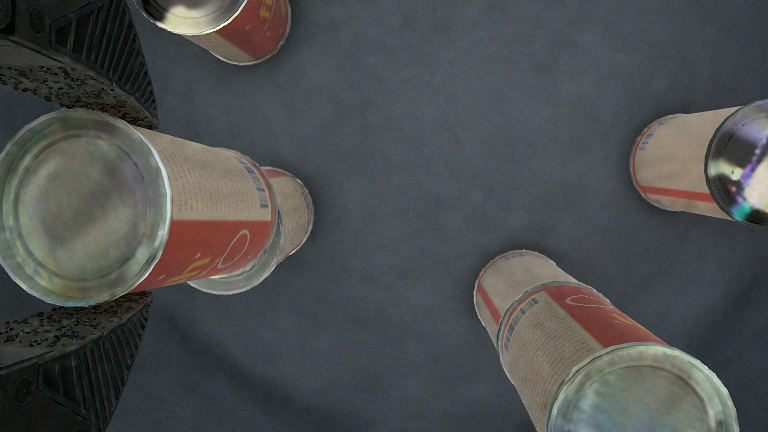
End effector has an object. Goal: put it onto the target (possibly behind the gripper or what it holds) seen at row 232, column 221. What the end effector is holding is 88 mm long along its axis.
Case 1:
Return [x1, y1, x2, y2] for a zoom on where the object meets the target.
[0, 80, 310, 390]
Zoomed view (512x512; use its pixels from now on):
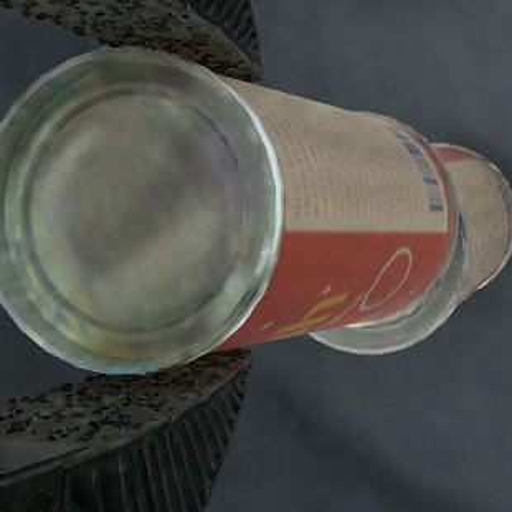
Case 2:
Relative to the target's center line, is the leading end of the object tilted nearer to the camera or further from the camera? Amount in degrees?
5° nearer
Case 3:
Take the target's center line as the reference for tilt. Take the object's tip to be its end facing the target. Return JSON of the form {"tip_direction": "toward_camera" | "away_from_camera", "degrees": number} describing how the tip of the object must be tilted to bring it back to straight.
{"tip_direction": "away_from_camera", "degrees": 5}
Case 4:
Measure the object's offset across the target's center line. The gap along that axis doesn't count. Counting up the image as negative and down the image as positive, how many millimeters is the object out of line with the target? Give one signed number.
-8.2 mm
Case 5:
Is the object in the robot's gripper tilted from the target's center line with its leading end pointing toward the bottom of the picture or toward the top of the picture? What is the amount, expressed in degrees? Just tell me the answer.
8° down
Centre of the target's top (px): (365, 252)
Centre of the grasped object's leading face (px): (357, 219)
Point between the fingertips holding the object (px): (236, 214)
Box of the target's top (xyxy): [263, 147, 468, 354]
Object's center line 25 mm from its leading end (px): (308, 217)
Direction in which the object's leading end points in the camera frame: [0.15, 0.01, 0.99]
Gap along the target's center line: 0.0066 m
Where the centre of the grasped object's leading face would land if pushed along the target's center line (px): (364, 216)
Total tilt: 9°
